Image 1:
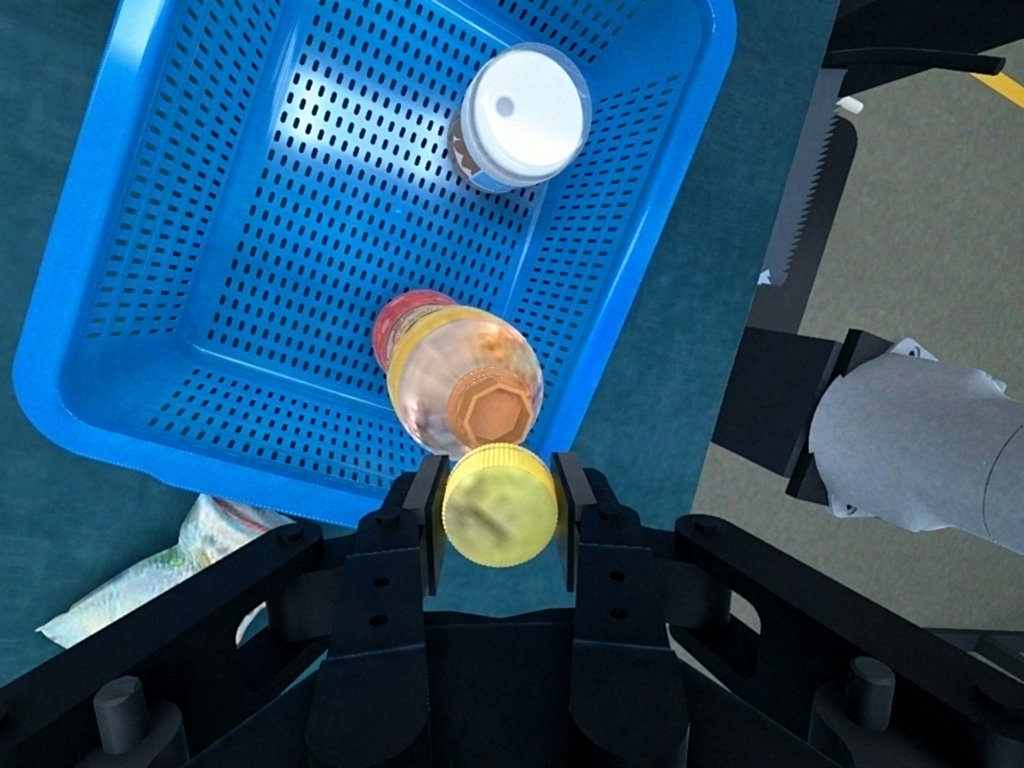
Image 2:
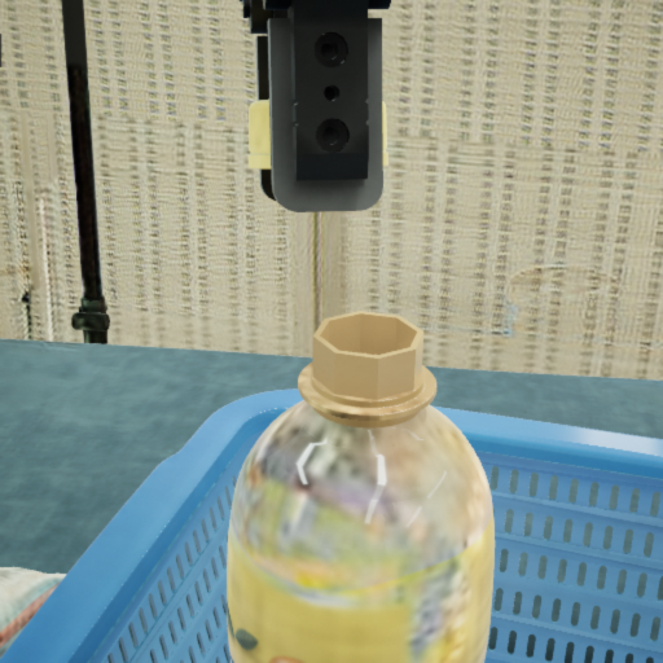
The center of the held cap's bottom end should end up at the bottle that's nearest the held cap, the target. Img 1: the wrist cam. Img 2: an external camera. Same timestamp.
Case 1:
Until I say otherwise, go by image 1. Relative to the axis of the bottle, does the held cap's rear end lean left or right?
left
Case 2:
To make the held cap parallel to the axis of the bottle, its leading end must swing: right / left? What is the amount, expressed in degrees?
left, 15.4 degrees
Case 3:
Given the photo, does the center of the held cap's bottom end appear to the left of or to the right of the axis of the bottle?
left
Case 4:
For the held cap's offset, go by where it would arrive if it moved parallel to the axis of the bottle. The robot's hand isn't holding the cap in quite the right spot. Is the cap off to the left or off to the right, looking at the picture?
It's off to the left.
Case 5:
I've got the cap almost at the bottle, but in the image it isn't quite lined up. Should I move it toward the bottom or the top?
top
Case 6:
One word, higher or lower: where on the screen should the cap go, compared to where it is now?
higher
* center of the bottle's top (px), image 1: [499, 419]
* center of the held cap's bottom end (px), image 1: [500, 494]
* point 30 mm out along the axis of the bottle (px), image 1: [527, 447]
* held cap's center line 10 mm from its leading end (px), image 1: [500, 510]
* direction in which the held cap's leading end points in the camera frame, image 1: [-0.03, -0.23, 0.97]
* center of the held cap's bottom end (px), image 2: [318, 166]
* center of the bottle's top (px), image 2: [368, 333]
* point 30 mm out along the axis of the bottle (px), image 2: [372, 206]
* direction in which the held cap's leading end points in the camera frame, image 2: [0.02, 0.99, 0.17]
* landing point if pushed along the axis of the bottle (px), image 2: [316, 317]
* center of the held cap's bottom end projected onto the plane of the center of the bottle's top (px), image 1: [471, 451]
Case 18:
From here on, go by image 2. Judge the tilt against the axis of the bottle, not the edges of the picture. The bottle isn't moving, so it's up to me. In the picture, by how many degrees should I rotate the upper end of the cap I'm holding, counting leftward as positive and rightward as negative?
-2.4°
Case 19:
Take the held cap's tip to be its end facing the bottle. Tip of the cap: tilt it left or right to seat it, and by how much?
Left by 2.4°
